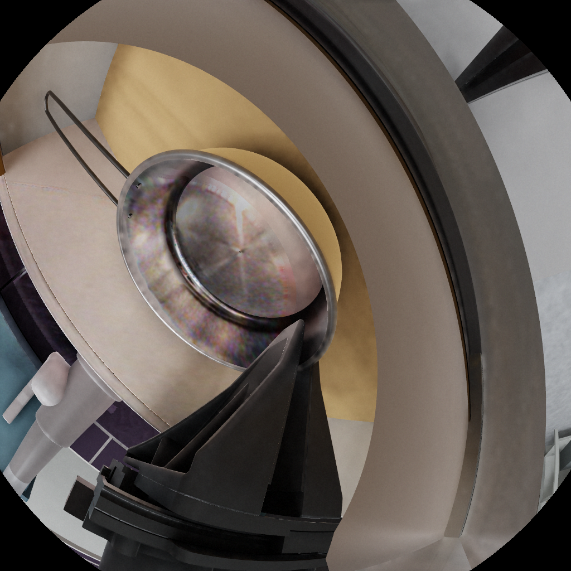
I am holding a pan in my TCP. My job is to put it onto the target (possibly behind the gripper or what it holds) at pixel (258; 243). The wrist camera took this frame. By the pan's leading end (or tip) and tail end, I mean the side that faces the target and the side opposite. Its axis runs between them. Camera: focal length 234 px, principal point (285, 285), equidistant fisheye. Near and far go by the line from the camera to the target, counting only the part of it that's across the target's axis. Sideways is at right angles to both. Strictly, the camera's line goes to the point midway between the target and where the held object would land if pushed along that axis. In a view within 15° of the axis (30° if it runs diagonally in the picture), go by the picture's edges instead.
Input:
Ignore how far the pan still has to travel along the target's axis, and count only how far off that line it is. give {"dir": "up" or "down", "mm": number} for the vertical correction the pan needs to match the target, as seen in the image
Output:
{"dir": "down", "mm": 2.3}
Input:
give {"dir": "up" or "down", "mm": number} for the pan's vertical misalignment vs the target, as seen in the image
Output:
{"dir": "up", "mm": 2.3}
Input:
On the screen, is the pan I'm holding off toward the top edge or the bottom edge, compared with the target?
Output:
top
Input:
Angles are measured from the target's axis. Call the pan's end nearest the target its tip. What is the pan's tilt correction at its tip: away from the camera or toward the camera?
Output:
The tip needs 6° toward the camera.
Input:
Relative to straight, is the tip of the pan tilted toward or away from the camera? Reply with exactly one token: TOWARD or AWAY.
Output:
AWAY
